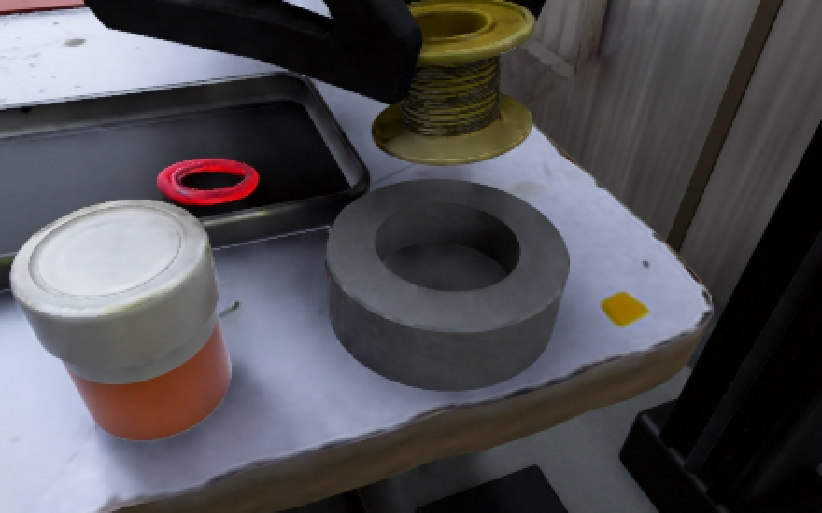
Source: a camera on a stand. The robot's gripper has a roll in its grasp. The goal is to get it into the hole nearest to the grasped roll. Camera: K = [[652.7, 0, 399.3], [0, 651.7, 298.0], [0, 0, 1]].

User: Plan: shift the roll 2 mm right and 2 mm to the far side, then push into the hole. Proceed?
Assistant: Not yet. That move goes the wrong way. Swing the roll's back end 8° right, pivoting on its lower end. Move the roll 2 mm right and 2 mm to the near side. Then push it straight in.
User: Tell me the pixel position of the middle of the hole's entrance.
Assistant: [447, 243]
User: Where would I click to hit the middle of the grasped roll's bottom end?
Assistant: [450, 128]
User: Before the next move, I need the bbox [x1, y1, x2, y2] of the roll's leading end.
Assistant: [371, 95, 532, 167]
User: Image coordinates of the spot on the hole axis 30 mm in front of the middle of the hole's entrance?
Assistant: [460, 120]
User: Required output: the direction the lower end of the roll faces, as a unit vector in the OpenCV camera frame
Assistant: [0.10, 0.76, 0.64]
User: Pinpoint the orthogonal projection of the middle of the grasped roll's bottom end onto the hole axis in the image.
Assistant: [458, 134]
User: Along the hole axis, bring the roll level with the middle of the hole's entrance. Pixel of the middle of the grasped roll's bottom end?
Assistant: [440, 236]
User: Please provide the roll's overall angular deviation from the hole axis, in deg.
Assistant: 8°
